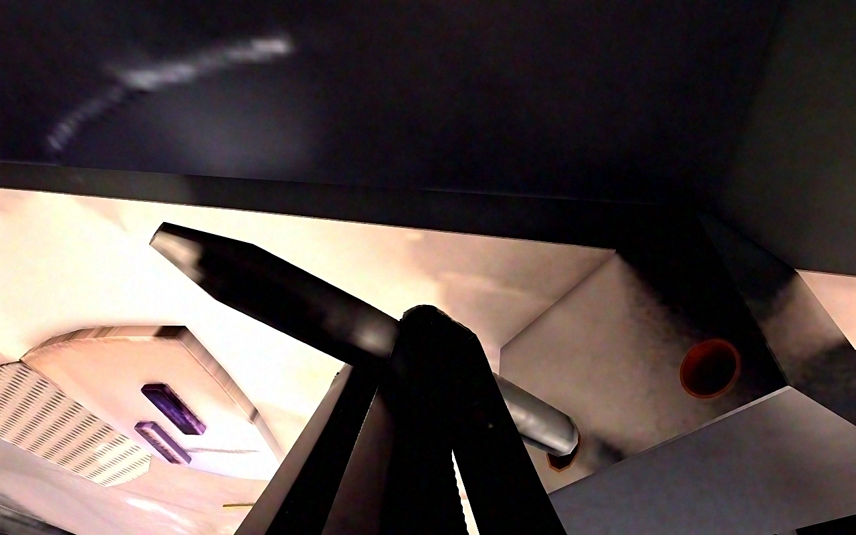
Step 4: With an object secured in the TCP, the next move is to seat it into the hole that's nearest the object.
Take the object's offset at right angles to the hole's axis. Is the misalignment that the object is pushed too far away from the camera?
No
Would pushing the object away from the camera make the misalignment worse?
No
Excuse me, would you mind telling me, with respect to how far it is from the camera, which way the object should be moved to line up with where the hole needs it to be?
Farther from the camera
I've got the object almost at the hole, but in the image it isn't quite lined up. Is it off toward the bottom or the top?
top
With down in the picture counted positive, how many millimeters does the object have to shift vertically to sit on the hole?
2 mm
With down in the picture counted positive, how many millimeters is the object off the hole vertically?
-2 mm
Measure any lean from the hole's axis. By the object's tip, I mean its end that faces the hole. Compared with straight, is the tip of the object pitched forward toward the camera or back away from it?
The tip is pitched back away from the camera.
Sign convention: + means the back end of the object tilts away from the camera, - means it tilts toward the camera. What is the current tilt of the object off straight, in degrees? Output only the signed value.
-25
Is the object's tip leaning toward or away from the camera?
It's leaning away from the camera.
